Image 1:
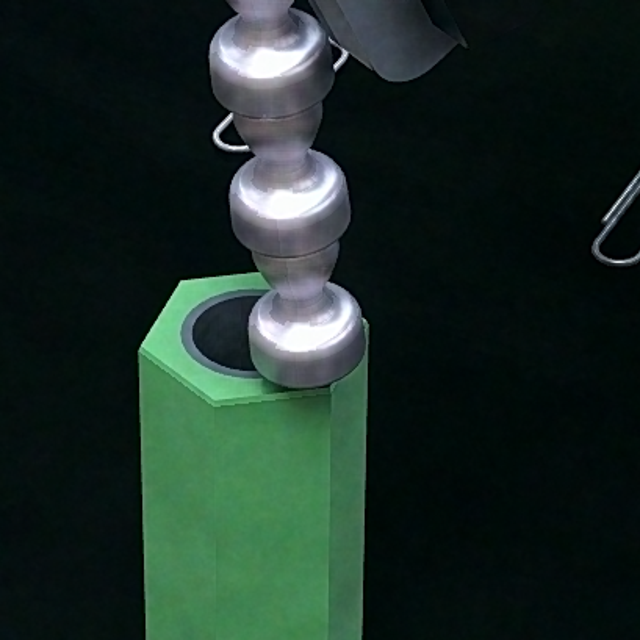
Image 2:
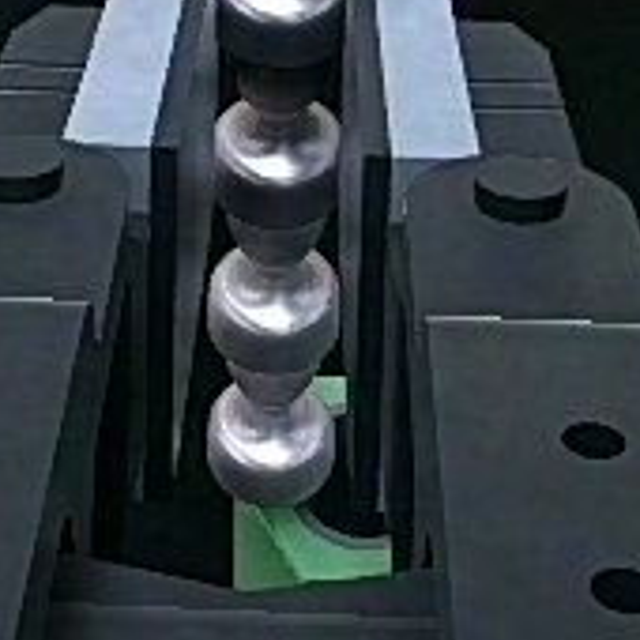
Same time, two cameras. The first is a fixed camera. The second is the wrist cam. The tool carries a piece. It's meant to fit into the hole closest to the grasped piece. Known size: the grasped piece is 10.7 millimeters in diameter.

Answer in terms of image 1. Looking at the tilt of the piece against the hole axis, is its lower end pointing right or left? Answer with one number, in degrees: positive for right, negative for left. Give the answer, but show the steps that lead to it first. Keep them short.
Lower end at x=308, y=351
30 mm back along its center line: x=275, y=98
If it were straight, that would be at x=311, y=81
The difference has a component of 35.6 px left
At about 11.43 px/mm, that's 35.6 / 11.43 = 3.1 mm
Its tail end leans asin(3.1 / 30) = 6° that way, so its lower end points right
=> +6
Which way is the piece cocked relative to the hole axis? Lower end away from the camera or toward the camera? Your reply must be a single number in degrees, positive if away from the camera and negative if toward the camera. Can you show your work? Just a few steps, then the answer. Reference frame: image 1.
If it were straight, the piece would be seen about 52° from end-on
It's seen about 48° from end-on
Its tail end leans 52 - 48 = 4° toward the camera, so its lower end points away from the camera
=> +4
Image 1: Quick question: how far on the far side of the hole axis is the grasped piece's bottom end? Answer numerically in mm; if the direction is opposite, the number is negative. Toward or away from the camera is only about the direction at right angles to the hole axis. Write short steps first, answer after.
Image 1: lower end at x=308, y=351, hole at x=254, y=333
Image 2: lower end at x=270, y=456, hole at x=363, y=473
Let g be the gap along the axis, d the offset away from image 1's camera, and s the offset to the right in image 1
s ≈ 5.1 mm
In image 1 it looks -1.8 mm out along the axis: 0.79 g + 0.61 d - 0.01 s = -1.8
In image 2 it looks 0.6 mm out along the axis: 0.52 g - 0.48 d - 0.71 s = 0.6
Solving: g = 2.5 mm, d = -6.1 mm
=> -6.1
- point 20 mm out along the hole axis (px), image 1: x=253, y=158
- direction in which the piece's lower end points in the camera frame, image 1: [0.10, 0.71, 0.69]
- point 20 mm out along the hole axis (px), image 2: x=372, y=333
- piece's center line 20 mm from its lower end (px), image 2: x=274, y=288
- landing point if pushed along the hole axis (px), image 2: x=270, y=473
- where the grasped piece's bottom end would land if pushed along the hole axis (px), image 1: x=308, y=373
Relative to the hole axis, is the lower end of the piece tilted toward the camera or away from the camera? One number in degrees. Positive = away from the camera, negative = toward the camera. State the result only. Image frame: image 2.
-7
